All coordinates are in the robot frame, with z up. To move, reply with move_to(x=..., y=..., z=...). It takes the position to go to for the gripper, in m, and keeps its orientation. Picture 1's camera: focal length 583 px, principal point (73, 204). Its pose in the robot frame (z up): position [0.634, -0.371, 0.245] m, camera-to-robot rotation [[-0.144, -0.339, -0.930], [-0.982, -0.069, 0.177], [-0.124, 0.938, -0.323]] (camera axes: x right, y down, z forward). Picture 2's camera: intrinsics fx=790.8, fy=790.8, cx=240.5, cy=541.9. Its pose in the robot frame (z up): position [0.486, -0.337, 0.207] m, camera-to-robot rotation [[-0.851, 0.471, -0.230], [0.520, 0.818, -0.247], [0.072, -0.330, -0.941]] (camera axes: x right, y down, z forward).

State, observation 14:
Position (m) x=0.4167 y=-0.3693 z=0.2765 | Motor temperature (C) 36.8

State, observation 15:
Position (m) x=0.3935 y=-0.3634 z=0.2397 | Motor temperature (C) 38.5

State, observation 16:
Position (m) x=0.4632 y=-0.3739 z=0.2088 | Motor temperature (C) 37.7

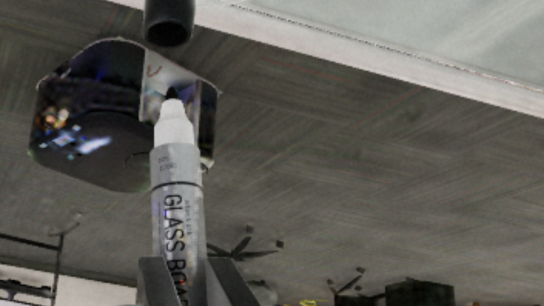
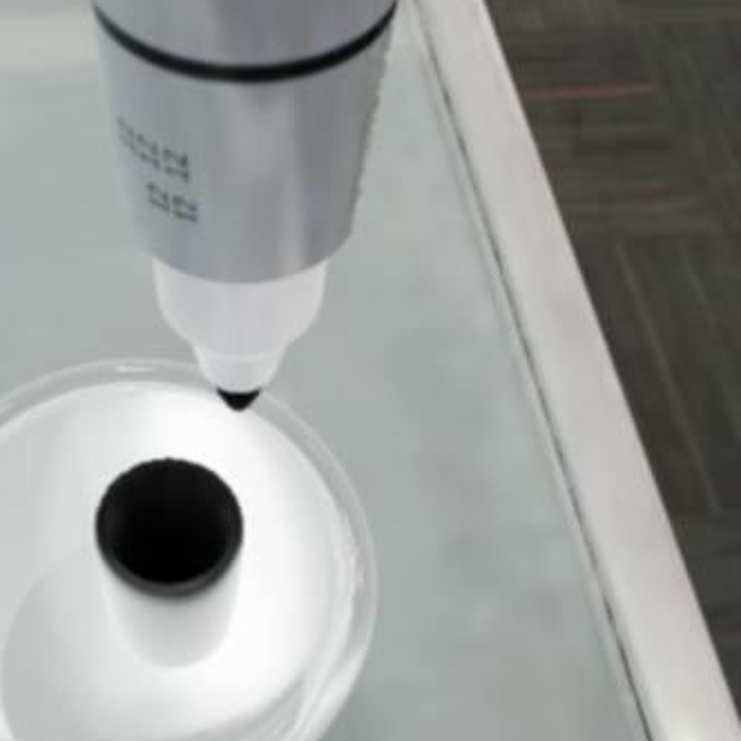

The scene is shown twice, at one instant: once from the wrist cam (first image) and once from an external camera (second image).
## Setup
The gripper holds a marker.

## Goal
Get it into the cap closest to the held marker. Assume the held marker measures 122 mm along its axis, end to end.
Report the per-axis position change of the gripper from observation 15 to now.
x=0.0697 y=-0.0105 z=-0.0309
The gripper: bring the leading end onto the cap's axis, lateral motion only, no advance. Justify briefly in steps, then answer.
Now at x=0.4632 y=-0.3739 z=0.2088
Move by x=0.0089 y=0.0023 z=0.0000
x: 0.4632 + 0.0089 = 0.4721
y: -0.3739 + 0.0023 = -0.3716
z: 0.2088 + 0.0000 = 0.2088
=> move_to(x=0.4721, y=-0.3716, z=0.2088)
